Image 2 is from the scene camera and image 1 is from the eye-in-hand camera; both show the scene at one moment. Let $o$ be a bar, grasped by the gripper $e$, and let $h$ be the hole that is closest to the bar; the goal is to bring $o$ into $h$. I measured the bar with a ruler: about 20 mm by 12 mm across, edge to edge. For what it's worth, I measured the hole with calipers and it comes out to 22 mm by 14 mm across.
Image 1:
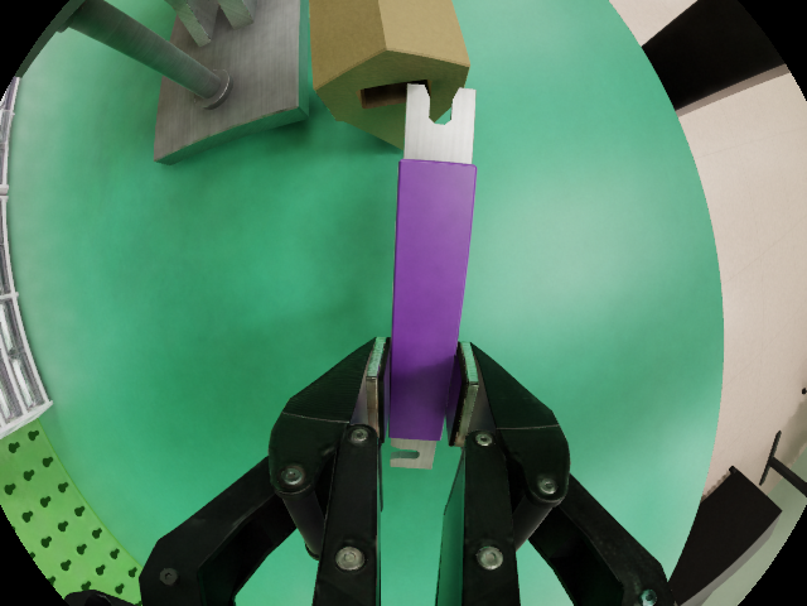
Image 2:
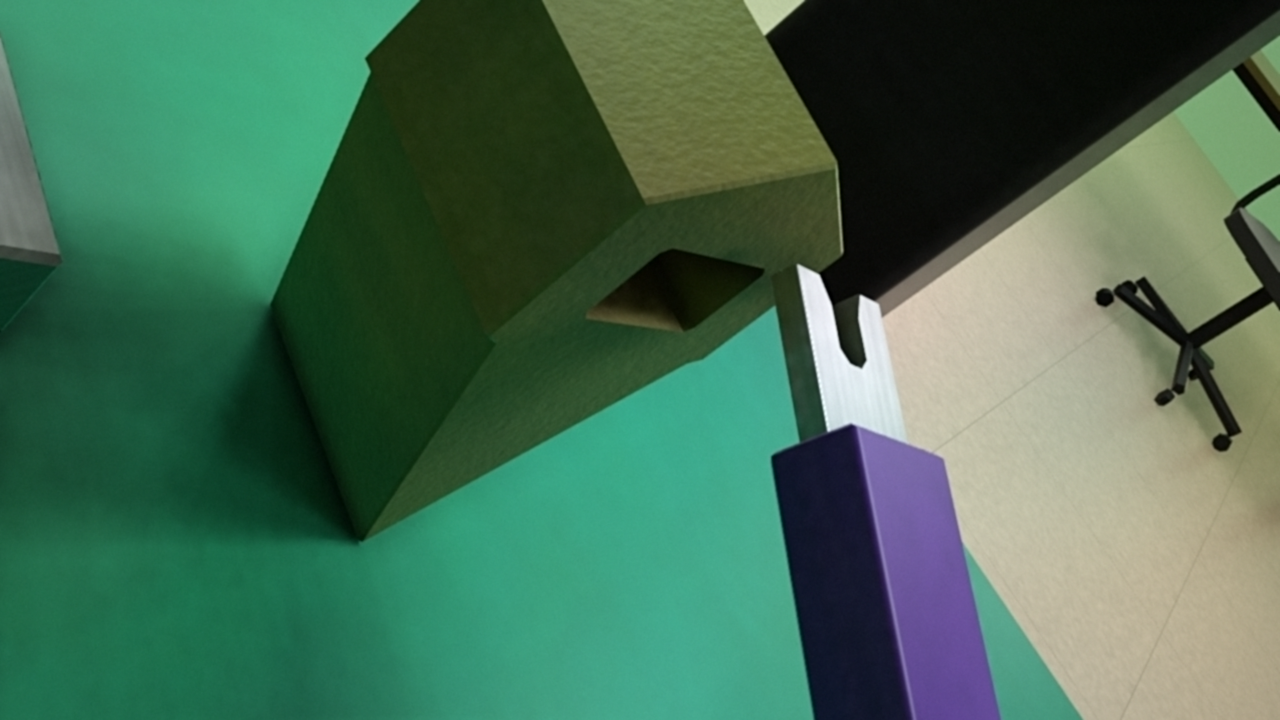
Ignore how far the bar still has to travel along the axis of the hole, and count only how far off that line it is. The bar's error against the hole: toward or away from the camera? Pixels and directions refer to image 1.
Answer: Toward

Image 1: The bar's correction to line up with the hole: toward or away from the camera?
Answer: Away

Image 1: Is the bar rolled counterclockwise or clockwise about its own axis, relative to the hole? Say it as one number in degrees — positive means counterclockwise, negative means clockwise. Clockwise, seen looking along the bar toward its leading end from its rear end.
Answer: 1

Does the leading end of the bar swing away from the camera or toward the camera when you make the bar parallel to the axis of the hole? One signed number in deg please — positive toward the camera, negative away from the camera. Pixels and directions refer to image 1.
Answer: -12

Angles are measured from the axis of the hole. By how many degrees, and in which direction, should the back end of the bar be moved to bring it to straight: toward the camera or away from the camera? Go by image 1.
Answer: 12°, toward the camera

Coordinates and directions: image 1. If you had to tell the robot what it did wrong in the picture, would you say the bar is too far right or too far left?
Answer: I'd say it's too far right.

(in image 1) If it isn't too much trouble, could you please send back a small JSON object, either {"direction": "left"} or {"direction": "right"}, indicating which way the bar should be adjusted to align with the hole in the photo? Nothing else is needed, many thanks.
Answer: {"direction": "left"}

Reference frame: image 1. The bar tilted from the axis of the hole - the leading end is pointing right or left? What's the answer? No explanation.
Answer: Right
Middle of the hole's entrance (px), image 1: (395, 94)
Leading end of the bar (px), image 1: (441, 87)
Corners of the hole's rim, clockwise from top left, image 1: (354, 90), (432, 78), (430, 99), (363, 109)
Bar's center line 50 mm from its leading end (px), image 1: (430, 265)
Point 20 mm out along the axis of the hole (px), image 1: (404, 152)
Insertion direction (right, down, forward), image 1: [-0.14, -0.98, -0.17]
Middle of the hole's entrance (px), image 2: (678, 293)
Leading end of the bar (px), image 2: (825, 289)
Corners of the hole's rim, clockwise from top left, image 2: (579, 317), (666, 246), (770, 269), (688, 332)
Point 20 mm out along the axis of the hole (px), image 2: (751, 438)
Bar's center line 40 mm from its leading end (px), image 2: (888, 615)
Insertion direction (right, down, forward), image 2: [-0.41, -0.84, 0.36]
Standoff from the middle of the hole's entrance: 5.8 mm
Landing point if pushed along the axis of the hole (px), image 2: (804, 249)
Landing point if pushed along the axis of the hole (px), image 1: (437, 70)

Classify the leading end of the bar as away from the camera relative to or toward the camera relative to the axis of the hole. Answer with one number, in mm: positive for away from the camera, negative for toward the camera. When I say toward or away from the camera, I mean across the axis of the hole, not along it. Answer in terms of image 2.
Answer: 6.5

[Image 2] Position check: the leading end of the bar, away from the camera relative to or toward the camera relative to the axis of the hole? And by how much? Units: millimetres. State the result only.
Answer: Away, 6.5 mm
